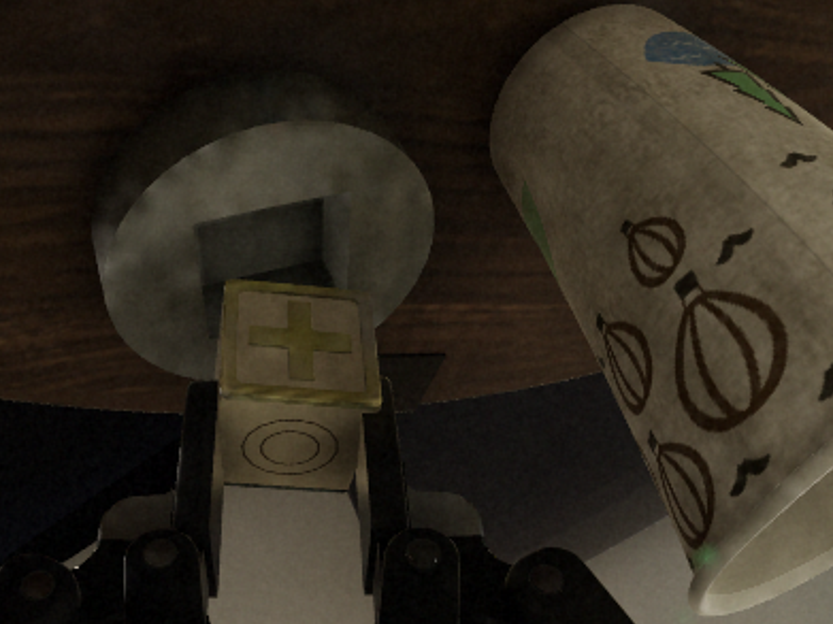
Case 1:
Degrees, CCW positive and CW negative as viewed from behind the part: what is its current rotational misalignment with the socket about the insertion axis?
-9°
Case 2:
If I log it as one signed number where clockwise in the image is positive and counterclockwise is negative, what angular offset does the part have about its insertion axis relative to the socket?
9°
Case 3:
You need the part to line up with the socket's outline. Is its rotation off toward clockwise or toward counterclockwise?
It's off toward clockwise.
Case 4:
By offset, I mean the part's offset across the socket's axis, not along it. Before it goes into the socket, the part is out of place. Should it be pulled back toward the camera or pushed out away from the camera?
Pulled back
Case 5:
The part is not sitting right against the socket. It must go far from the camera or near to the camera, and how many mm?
Near to the camera, by 10.1 mm.
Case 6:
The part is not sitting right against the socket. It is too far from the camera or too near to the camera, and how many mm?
Too far from the camera, by 10.1 mm.
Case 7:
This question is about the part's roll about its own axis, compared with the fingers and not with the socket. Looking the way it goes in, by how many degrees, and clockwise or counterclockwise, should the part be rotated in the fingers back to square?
It should be rotated 8° counterclockwise back to square.
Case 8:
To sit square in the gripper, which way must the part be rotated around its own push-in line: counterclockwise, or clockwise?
It must be rotated counterclockwise, by 8 degrees.
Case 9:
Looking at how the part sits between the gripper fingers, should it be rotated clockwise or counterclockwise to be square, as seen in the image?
Counterclockwise
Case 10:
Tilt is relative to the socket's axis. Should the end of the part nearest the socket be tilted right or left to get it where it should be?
left
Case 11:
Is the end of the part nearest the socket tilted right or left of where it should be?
right
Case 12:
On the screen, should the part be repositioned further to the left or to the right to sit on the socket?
It should be repositioned further to the right.
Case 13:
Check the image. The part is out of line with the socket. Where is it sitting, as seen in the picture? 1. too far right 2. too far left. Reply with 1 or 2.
2
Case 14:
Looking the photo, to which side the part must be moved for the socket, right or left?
Right
